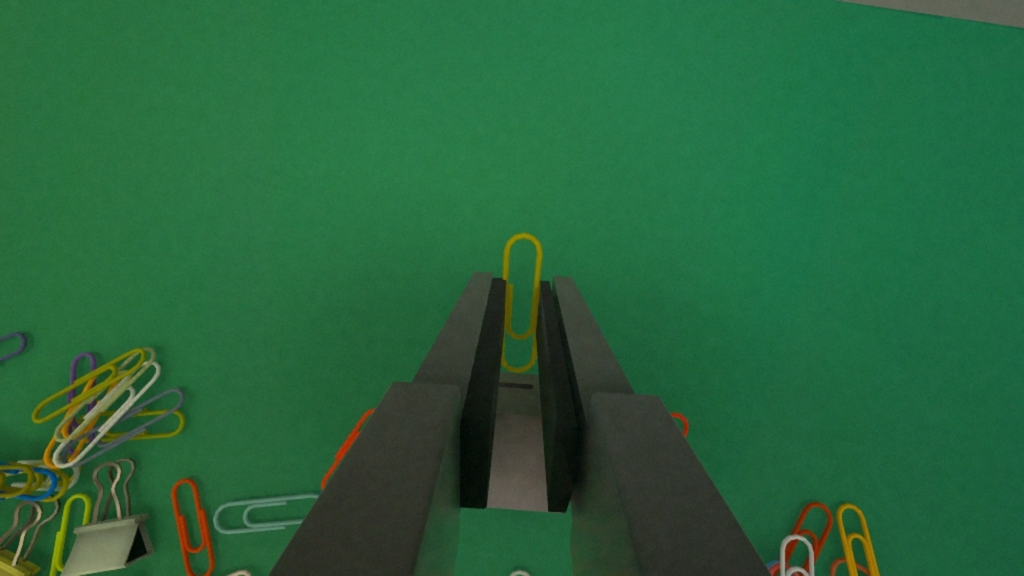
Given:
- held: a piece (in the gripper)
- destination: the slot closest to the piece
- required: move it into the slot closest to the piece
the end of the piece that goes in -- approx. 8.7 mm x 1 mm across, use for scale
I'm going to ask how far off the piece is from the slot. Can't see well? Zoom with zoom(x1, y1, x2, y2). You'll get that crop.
zoom(430, 220, 640, 430)
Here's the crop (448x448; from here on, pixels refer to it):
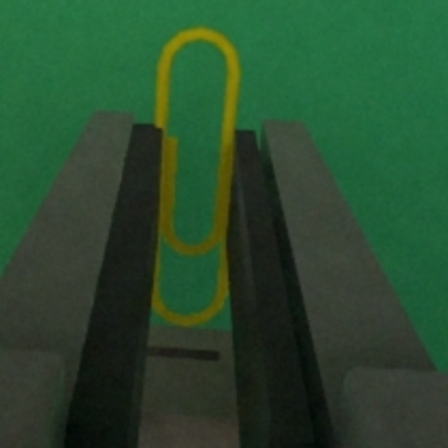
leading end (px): [184, 325]
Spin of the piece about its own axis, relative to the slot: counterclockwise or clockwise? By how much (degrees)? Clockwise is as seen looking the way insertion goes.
3° counterclockwise
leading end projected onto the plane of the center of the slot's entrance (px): [183, 342]
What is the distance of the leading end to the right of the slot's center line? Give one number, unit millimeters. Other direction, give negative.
+0.5
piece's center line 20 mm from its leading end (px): [197, 154]
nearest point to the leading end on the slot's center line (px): [179, 336]
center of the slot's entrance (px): [178, 353]
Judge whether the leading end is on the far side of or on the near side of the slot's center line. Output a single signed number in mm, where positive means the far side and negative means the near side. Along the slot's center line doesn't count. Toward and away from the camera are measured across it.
+2.0
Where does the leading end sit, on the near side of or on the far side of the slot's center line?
far side
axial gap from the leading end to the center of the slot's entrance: 2.1 mm
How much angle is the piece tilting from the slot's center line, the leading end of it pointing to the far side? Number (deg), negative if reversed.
-1
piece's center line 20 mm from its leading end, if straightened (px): [197, 156]
